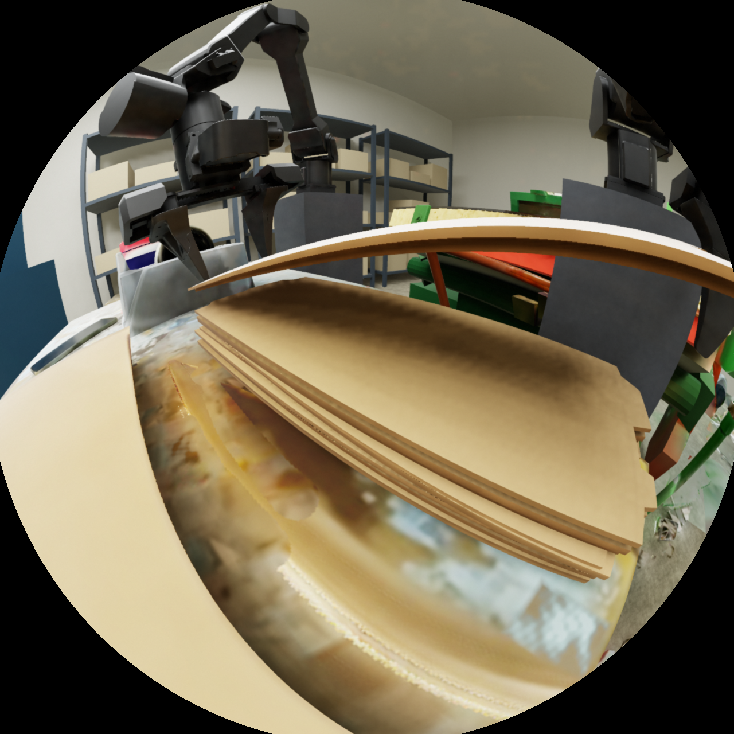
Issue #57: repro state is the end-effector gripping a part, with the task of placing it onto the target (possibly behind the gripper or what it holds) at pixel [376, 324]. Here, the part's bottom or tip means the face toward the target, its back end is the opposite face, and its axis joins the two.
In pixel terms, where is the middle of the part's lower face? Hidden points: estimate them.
(371, 240)
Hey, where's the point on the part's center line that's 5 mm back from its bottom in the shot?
(369, 231)
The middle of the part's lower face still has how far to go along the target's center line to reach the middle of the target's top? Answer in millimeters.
44.7 mm
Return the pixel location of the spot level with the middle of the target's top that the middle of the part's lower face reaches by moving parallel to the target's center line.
(370, 319)
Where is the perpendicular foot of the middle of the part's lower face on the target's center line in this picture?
(377, 242)
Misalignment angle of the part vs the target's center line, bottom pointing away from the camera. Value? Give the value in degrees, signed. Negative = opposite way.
-1
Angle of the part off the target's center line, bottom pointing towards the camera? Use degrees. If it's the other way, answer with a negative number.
+1
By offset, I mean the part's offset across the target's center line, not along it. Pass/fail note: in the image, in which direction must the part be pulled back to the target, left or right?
Right
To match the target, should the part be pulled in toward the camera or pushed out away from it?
Pulled in
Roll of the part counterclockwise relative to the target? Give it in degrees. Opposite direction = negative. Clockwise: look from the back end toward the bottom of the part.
0
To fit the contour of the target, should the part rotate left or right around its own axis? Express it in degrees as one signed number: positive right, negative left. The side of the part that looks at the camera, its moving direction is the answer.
0
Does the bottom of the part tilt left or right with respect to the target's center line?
Right
